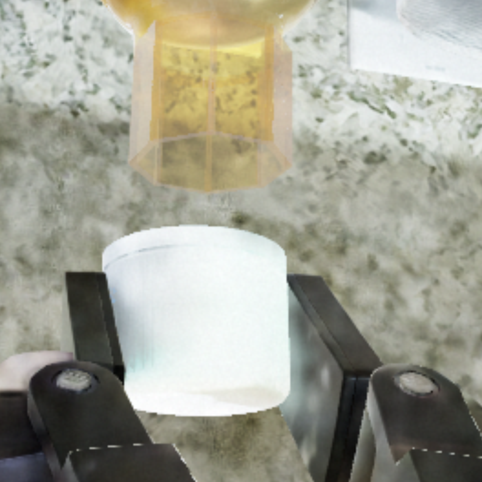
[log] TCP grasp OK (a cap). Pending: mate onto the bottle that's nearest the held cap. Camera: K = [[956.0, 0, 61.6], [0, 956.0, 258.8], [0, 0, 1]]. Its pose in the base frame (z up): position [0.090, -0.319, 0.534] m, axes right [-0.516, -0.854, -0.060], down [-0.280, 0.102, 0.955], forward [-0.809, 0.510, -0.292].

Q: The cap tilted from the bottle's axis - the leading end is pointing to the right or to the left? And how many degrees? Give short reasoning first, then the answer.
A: Leading end at x=192, y=259
20 mm back along its center line: x=191, y=370
If it were straight, that would be at x=190, y=372
The difference has a component of 1.2 px to the right
At about 6.01 px/mm, that's 1.2 / 6.01 = 0.2 mm
Its tail end leans asin(0.2 / 20) = 1° that way, so its leading end points to the left
So: Left, 1°
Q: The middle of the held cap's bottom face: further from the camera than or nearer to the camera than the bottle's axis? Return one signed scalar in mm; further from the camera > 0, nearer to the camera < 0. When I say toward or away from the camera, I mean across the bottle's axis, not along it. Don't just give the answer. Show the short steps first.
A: Leading end at x=192, y=259, bottle at x=209, y=165
Gap along the axis ≈ 12.6 mm
Pushed straight on, it lands at x=193, y=191
Its miss has a component of 26.4 px further from the camera
Scale that way ≈ 2.19 px/mm
Offset = 26.4 / 2.19 = 12.1 mm
So: 12.1
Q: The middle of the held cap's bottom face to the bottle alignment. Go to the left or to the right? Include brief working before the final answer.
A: Leading end at x=192, y=259, bottle at x=209, y=165
Gap along the axis ≈ 12.6 mm
Pushed straight on, it lands at x=193, y=191
Its miss has a component of 14.8 px to the left
Scale that way ≈ 5.86 px/mm
Offset = 14.8 / 5.86 = 2.5 mm
So: Right
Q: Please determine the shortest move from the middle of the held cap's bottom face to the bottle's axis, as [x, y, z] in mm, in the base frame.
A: [10.0, -7.1, 0.0]
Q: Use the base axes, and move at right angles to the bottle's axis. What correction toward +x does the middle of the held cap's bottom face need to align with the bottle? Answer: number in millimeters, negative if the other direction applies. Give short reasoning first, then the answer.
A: Move to the right ≈ 2.5 mm, along [-0.40, -0.92, 0.00]
Move further from the camera ≈ -12.1 mm, along [-0.92, 0.40, 0.00]
x: 2.5 × -0.4 + -12.1 × -0.92 = 10.1 mm
So: 10.1
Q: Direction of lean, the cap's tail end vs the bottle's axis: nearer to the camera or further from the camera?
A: Nearer
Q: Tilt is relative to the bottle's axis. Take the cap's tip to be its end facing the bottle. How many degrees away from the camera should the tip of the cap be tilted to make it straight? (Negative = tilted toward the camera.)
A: -4°
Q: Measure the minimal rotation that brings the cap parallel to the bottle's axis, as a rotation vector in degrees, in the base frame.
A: [-2, -3, 0]
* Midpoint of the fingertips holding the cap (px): x=183, y=322
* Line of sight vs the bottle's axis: 67°
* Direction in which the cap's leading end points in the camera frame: [0.06, -0.93, 0.36]
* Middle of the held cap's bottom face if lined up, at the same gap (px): x=208, y=237
